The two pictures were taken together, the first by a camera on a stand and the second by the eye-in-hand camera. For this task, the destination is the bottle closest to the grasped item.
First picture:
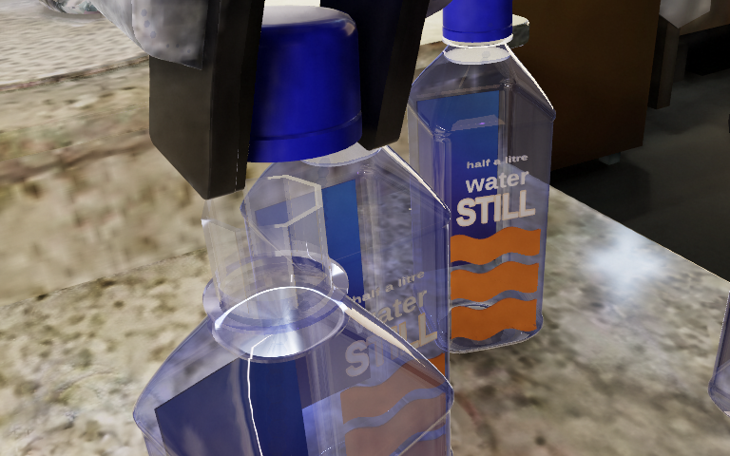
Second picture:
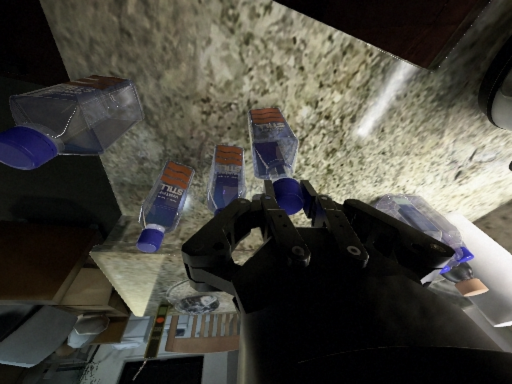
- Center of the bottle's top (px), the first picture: [263, 201]
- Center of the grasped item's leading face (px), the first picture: [279, 135]
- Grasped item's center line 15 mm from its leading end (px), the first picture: [274, 56]
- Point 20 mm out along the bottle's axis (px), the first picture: [249, 109]
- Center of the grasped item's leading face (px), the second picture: [284, 189]
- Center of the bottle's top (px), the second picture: [282, 184]
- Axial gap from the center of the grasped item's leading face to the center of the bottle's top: 16 mm
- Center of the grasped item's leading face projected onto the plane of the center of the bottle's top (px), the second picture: [281, 180]
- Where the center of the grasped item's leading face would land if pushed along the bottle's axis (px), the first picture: [289, 207]
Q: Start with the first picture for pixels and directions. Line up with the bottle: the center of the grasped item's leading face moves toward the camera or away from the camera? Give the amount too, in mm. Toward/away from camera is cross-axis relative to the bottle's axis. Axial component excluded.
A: 4 mm away
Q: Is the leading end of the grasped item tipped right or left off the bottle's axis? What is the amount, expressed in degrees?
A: 3 deg left
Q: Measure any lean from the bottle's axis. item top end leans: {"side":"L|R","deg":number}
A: {"side":"R","deg":3}
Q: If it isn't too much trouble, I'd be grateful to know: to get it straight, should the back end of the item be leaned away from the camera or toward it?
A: Toward
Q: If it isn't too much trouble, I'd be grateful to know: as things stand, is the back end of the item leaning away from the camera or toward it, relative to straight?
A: Away
